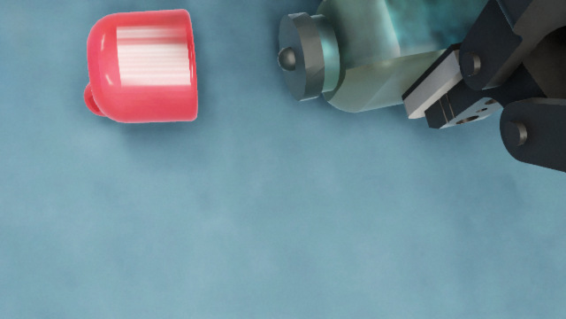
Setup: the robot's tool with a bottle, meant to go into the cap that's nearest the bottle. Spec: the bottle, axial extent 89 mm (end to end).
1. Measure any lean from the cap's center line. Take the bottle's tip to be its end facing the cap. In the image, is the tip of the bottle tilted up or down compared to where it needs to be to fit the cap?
down
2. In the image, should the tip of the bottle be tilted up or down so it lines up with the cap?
up
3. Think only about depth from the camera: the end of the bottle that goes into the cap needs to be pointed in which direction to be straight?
Away from the camera
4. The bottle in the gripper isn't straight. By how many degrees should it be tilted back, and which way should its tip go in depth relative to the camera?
2°, tip away from the camera
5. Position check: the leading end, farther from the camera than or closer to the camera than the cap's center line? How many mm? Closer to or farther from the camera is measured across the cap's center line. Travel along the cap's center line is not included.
Unclear from this view: somewhere between 16.0 mm closer and 4.0 mm farther. A closer look or another angle would help.
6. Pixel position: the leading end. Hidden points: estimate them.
(278, 61)
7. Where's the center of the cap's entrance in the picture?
(192, 65)
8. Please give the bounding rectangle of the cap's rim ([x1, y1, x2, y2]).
[188, 16, 197, 113]
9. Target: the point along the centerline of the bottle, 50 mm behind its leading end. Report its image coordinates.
(440, 34)
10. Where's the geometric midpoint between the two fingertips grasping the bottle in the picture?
(424, 41)
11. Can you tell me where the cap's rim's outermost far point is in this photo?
(190, 65)
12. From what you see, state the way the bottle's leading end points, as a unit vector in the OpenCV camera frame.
[-0.95, 0.20, -0.23]
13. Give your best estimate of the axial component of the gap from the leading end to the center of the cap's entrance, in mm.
23.1 mm
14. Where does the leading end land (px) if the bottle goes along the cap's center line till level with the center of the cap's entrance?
(192, 64)
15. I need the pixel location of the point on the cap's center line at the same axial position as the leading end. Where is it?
(278, 61)
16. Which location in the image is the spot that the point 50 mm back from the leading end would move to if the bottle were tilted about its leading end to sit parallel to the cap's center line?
(444, 53)
